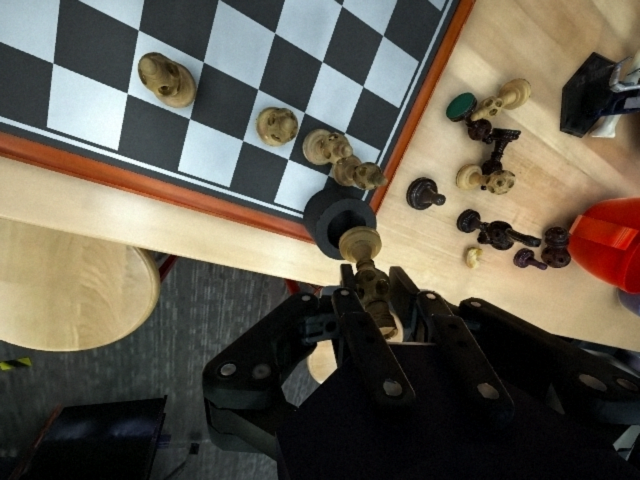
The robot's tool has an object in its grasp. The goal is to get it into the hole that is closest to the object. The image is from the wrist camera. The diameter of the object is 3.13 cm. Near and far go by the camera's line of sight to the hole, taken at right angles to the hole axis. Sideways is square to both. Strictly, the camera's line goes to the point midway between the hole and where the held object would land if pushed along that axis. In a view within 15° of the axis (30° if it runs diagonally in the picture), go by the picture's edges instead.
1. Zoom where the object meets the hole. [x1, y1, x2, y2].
[300, 160, 490, 350]
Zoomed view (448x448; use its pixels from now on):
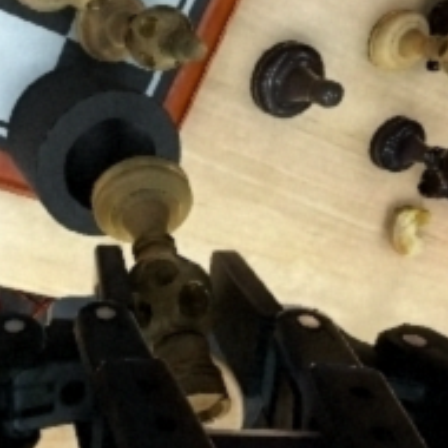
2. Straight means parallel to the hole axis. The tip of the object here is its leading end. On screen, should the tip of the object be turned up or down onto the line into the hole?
down
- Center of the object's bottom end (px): [139, 191]
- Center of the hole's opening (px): [111, 166]
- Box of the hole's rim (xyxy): [64, 118, 155, 211]
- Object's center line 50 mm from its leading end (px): [174, 320]
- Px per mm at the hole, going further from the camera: 2.4
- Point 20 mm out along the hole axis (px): [134, 186]
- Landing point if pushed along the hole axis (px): [109, 165]
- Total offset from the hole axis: 1 mm
